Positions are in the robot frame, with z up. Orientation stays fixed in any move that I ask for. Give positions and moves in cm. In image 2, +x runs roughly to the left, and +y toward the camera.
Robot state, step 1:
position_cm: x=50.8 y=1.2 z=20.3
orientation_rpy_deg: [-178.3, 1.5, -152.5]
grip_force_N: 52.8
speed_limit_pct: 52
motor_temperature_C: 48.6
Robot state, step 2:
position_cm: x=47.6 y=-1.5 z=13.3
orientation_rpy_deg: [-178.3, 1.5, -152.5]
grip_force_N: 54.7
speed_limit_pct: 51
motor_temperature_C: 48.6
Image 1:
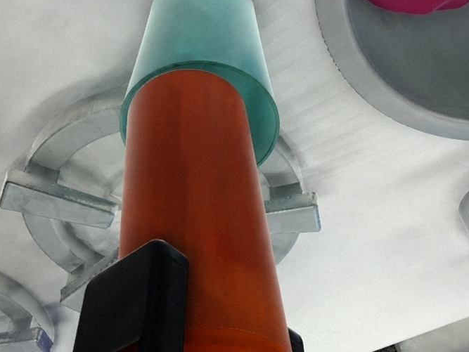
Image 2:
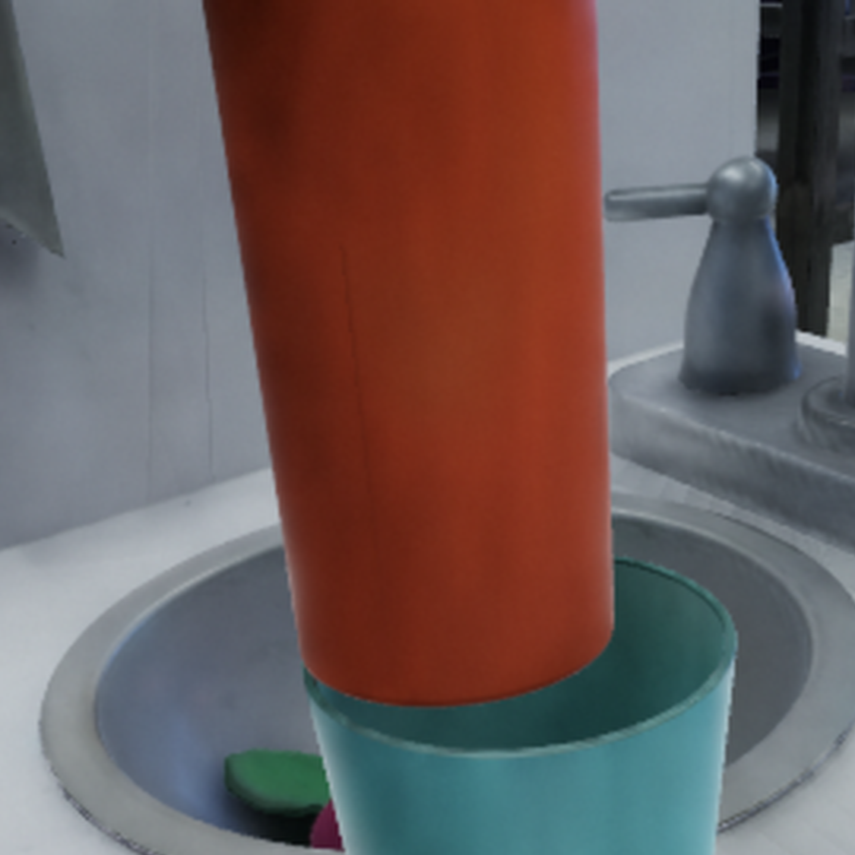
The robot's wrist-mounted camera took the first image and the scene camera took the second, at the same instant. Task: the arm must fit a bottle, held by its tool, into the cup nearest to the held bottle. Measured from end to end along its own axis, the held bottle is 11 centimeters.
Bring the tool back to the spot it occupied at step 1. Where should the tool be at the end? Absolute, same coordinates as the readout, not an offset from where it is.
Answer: x=50.8 y=1.2 z=20.3
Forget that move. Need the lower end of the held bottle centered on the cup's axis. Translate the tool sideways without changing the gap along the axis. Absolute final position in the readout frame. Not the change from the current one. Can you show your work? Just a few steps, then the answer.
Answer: Now at x=47.6 y=-1.5 z=13.3
Move by x=-0.7 y=-0.2 z=0.0
x: 47.6 - 0.7 = 46.9
y: -1.5 - 0.2 = -1.7
z: 13.3 + 0.0 = 13.3
Final answer: x=46.9 y=-1.7 z=13.3
